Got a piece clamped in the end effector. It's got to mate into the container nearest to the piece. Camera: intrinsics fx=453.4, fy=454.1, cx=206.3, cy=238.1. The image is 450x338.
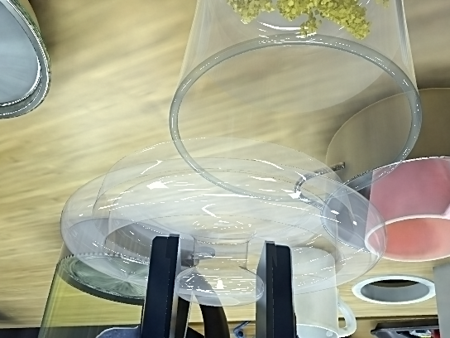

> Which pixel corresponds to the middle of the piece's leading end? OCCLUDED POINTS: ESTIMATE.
x=223, y=202

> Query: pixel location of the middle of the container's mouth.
x=288, y=139

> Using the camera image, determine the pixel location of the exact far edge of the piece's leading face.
x=225, y=243

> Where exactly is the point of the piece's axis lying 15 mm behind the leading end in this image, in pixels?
x=220, y=250

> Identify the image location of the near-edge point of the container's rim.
x=304, y=45

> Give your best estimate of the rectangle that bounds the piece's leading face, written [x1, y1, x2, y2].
[102, 135, 347, 243]

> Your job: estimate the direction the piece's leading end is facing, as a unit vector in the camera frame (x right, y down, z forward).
[0.06, -0.93, 0.35]

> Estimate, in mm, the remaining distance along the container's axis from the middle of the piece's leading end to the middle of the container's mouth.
36 mm

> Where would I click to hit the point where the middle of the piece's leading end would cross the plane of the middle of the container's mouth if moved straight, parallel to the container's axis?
x=234, y=109

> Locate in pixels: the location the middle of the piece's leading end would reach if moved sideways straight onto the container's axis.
x=283, y=229

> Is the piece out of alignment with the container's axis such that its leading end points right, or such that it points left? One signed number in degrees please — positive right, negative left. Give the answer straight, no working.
-3

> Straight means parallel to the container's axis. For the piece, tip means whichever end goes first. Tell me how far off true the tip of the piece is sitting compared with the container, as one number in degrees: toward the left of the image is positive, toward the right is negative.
3°

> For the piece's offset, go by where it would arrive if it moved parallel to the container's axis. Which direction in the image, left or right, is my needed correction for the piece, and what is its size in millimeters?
Right, 19 mm

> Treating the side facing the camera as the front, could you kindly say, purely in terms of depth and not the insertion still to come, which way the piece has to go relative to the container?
Toward the back

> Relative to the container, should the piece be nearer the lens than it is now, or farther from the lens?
Farther

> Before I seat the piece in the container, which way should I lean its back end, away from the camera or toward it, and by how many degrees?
Toward the camera, by 6 degrees.

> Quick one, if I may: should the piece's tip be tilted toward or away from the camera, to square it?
Away
